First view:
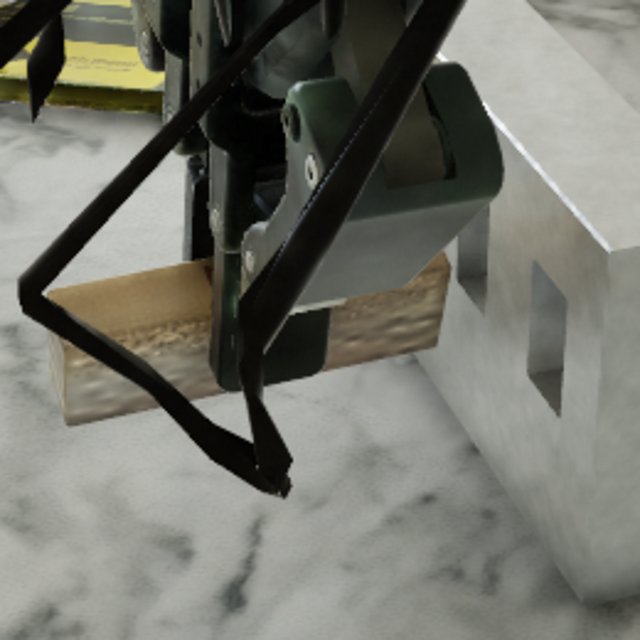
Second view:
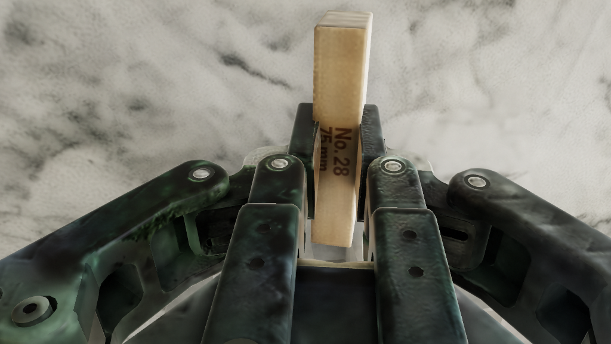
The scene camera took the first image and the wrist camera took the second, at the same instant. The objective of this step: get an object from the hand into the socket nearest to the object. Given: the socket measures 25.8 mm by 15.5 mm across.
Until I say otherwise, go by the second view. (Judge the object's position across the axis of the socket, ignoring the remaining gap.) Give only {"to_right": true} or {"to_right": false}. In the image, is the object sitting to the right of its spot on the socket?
{"to_right": false}
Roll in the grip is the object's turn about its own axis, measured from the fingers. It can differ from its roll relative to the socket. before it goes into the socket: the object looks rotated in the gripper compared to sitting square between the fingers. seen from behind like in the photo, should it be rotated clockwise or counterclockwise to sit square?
counterclockwise
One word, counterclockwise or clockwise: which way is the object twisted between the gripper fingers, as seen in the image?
clockwise
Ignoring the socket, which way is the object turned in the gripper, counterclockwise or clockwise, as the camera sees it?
It's turned clockwise in the gripper.
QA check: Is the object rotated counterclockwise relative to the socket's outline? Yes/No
No
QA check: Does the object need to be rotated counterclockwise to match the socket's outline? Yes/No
Yes
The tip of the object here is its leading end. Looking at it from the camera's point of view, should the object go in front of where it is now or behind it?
front
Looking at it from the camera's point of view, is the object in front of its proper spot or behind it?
behind
